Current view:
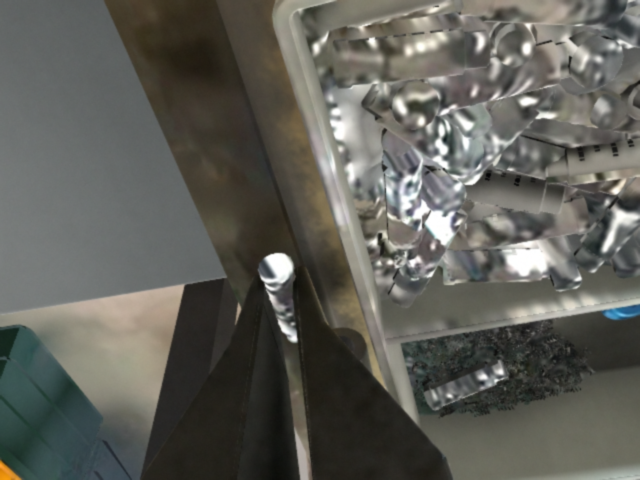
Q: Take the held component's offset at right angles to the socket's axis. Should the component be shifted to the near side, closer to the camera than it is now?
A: Yes

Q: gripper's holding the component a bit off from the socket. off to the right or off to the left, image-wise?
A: to the left

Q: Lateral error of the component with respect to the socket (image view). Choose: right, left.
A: Left

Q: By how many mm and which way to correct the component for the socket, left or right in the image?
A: 10 mm right
